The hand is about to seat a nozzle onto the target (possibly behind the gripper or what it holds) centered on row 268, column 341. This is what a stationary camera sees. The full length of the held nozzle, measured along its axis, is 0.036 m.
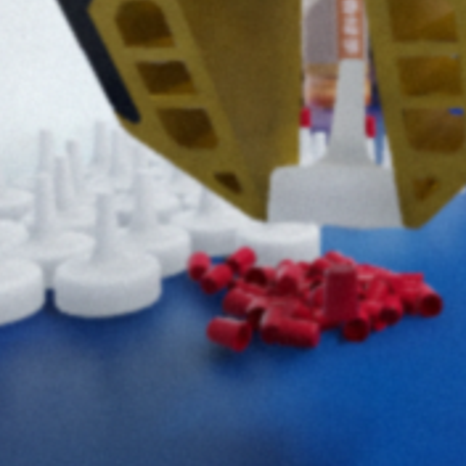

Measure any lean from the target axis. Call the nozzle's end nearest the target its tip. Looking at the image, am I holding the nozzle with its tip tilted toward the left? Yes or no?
Yes
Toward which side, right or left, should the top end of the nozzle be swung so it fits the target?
left
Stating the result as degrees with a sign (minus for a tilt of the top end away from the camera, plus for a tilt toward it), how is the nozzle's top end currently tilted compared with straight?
-15°
